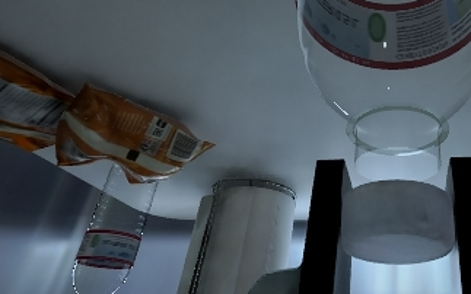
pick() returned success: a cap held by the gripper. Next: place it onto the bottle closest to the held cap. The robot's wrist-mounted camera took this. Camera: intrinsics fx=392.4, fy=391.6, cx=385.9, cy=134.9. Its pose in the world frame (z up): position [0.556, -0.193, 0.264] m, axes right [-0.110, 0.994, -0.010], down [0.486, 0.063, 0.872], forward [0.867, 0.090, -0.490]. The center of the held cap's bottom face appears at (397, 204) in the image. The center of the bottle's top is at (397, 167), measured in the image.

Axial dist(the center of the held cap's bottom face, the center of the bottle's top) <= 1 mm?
No

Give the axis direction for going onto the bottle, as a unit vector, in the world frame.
[0.00, 0.00, -1.00]
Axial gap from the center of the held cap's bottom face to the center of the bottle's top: 0.009 m
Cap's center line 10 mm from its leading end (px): (397, 243)

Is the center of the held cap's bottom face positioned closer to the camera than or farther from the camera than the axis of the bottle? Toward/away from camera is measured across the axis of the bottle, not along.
Farther

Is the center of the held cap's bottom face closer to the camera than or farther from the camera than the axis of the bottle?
Farther
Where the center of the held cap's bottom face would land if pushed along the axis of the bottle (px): (397, 170)
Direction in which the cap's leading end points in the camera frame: [0.02, -0.83, 0.55]
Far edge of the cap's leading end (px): (397, 224)

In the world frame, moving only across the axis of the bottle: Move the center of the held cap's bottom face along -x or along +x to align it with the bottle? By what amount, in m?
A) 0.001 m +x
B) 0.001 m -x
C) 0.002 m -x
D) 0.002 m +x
C

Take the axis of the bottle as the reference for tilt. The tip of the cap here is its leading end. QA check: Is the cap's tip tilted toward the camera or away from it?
The tip is tilted 4° away from the camera.

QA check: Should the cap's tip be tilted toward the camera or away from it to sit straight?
The tip should be tilted 4° toward the camera.
